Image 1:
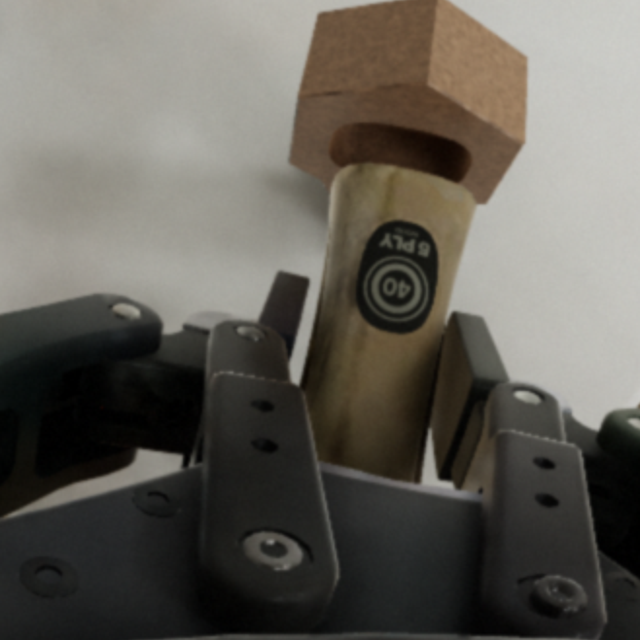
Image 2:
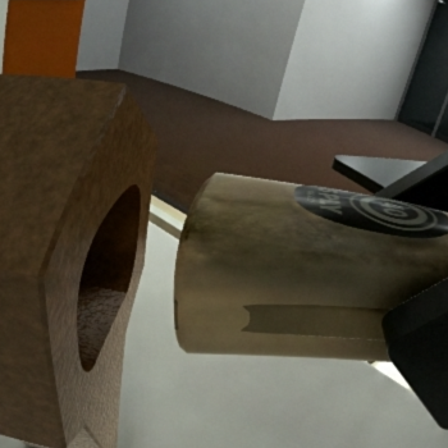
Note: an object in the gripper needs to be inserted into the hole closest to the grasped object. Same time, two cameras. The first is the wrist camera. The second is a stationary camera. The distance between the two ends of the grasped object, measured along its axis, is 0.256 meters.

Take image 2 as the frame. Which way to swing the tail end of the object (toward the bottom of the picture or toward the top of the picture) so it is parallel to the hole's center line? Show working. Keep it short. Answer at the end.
Leading end at (193, 253)
30 mm back along its center line: (369, 275)
If it were straight, that would be at (362, 288)
The difference has a component of 13.5 px toward the top of the picture
At about 5.74 px/mm, that's 13.5 / 5.74 = 2.4 mm
Its tail end leans asin(2.4 / 30) = 5° that way, so its leading end points toward the bottom of the picture
Final answer: down
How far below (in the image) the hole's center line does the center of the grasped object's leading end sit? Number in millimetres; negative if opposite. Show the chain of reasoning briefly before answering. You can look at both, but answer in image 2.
Leading end at (193, 253), hole at (112, 268)
Gap along the axis ≈ 13.5 mm
Pushed straight in, it lands at (117, 238)
Its miss has a component of 30.3 px toward the top of the picture
Scale that way ≈ 5.84 px/mm
Offset = 30.3 / 5.84 = 5.2 mm
Final answer: -5.2
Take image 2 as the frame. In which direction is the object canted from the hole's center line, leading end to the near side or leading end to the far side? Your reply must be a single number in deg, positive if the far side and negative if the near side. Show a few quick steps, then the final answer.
If it were straight, the object would be seen about 86° from end-on
It's seen about 79° from end-on
Its tail end leans 86 - 79 = 7° to the near side, so its leading end points to the far side
Final answer: 7
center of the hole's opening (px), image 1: (400, 155)
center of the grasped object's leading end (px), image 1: (404, 195)
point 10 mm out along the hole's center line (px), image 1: (394, 190)
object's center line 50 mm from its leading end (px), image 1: (362, 392)
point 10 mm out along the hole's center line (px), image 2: (167, 279)
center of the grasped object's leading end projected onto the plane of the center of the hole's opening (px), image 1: (411, 147)
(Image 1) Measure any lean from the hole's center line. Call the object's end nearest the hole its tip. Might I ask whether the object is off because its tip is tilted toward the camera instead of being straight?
No
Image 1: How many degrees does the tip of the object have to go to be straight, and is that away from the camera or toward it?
8°, toward the camera
